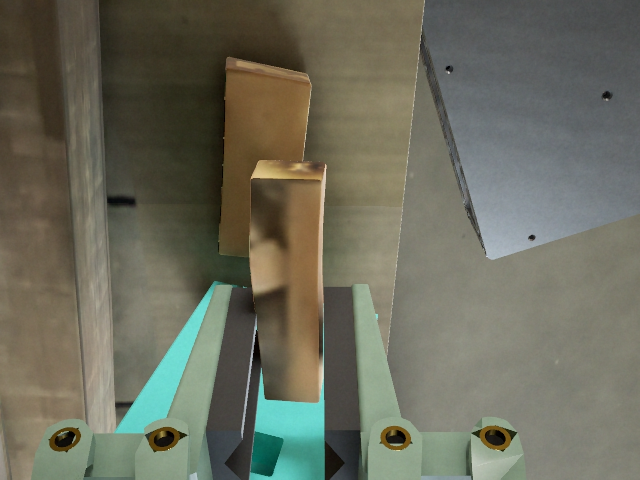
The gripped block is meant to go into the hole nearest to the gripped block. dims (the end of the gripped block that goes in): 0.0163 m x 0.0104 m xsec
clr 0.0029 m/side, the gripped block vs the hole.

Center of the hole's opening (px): (244, 448)
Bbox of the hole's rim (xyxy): [200, 422, 285, 477]
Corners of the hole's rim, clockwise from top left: (219, 422), (285, 438), (271, 477), (200, 460)
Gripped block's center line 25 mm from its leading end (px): (291, 324)
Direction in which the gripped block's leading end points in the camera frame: [0.01, 0.84, 0.54]
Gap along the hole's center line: 25 mm
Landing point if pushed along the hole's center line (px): (288, 450)
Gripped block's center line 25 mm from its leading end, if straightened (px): (301, 321)
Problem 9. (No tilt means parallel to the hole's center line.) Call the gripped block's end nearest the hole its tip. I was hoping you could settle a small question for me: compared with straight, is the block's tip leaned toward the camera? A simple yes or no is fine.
No
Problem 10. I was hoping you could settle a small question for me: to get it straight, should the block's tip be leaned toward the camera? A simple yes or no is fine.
Yes
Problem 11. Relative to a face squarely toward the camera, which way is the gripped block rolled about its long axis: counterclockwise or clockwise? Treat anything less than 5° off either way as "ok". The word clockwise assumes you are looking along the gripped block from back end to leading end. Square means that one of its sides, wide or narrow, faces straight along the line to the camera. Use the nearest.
Clockwise
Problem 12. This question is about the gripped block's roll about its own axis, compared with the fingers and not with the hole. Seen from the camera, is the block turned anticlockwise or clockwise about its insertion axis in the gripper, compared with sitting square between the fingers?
Clockwise
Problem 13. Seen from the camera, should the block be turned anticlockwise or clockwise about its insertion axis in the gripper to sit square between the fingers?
Anticlockwise
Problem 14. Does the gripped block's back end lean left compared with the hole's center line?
Yes
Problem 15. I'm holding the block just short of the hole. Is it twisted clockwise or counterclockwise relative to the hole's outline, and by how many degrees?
Counterclockwise, 4 degrees.
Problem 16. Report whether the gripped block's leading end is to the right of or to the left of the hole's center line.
Right
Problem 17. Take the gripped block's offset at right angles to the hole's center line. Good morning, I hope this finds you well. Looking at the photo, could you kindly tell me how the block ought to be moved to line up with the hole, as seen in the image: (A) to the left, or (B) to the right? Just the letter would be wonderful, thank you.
A
